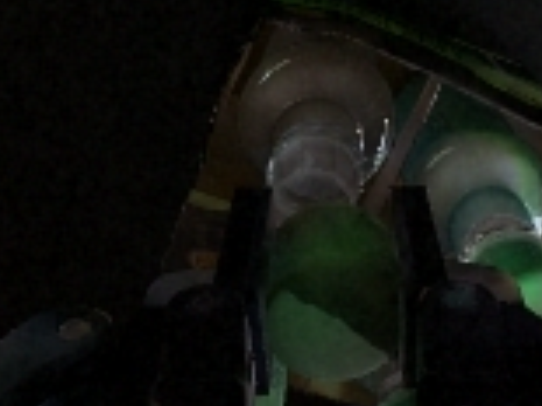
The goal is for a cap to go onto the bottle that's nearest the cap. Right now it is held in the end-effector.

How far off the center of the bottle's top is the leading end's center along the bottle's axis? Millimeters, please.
29 mm

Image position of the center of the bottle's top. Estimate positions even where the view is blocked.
(312, 208)

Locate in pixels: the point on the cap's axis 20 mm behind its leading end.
(332, 318)

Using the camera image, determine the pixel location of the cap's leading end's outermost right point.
(396, 259)

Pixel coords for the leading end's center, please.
(332, 258)

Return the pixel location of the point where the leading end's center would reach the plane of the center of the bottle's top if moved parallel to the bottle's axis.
(331, 200)

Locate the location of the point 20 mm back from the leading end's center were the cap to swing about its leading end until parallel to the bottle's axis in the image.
(333, 310)

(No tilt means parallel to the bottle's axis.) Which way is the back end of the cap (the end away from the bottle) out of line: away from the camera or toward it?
Away from the camera

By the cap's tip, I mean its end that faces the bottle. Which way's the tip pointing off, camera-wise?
Toward the camera.
